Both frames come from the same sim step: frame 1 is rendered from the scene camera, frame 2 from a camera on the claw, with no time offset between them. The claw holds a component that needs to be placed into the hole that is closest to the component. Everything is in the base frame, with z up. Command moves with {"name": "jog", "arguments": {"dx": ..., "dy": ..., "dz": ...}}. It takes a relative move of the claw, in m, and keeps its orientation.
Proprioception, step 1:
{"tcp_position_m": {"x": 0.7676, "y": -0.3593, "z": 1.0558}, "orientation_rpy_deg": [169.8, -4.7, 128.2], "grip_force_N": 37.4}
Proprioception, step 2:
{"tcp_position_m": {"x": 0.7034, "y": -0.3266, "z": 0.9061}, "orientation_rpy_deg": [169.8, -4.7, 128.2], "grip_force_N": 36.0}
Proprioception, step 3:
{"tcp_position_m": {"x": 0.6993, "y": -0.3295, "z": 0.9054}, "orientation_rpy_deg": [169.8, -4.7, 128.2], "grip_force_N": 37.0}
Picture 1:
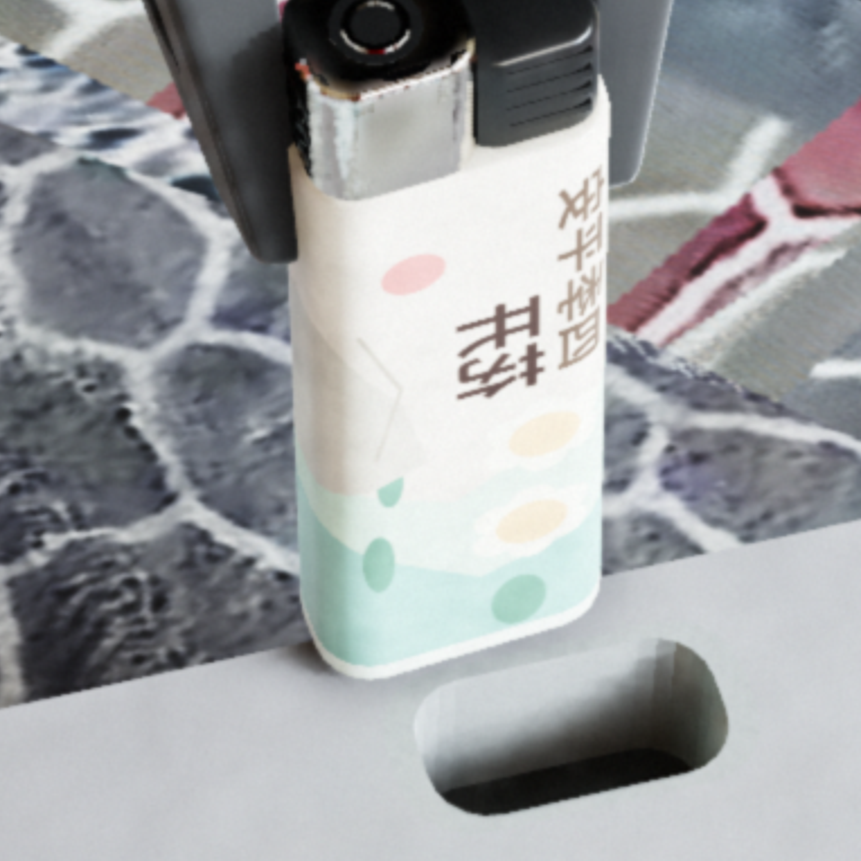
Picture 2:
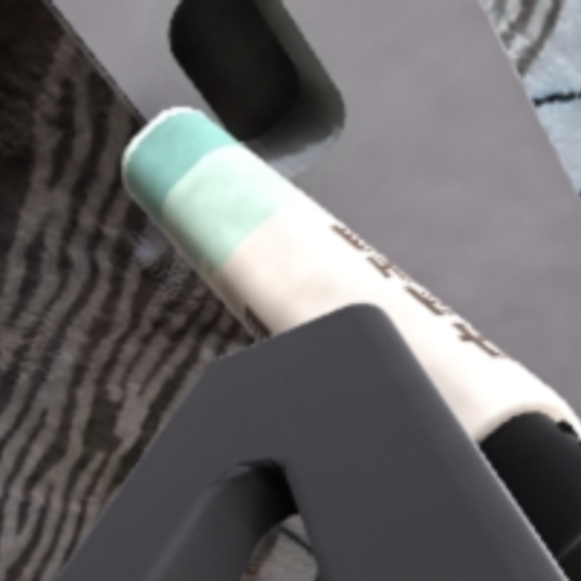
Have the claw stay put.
{"name": "jog", "arguments": {"dx": 0.0000, "dy": 0.0000, "dz": 0.0000}}
